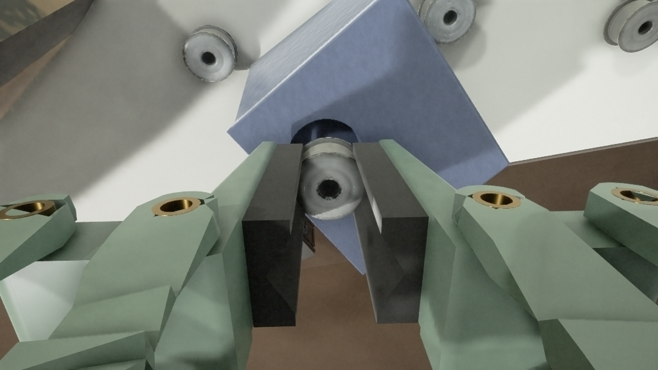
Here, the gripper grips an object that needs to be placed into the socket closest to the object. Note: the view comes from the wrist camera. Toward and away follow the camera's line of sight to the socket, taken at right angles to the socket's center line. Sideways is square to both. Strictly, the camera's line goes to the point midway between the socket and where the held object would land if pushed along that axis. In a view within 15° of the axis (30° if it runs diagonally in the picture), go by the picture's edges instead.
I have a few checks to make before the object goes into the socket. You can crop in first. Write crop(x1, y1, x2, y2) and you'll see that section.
crop(270, 90, 440, 260)
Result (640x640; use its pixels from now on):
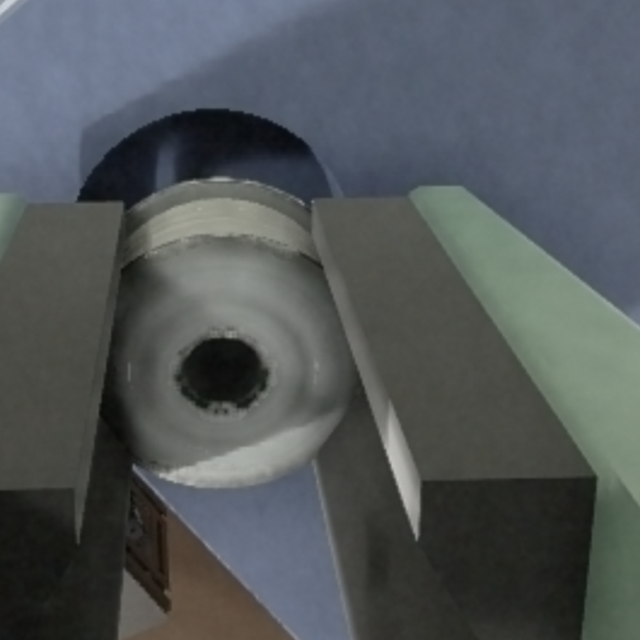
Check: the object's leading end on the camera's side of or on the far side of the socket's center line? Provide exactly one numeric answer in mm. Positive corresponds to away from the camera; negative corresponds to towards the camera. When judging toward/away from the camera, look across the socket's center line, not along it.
+1.7
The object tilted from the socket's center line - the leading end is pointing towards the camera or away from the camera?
towards
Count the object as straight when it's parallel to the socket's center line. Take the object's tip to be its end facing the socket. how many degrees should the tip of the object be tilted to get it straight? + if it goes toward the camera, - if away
-8°
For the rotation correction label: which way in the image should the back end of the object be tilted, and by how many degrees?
Right, 9°
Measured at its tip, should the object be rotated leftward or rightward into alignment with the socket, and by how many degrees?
Leftward, 9°
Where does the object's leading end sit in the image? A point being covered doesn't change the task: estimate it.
(219, 299)
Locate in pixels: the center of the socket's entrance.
(211, 254)
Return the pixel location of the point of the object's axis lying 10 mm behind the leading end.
(222, 361)
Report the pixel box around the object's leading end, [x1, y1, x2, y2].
[85, 174, 352, 411]
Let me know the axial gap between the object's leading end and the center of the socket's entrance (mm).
7.1
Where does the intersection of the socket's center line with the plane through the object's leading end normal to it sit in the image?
(220, 276)
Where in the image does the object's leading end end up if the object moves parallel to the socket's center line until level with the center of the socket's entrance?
(210, 275)
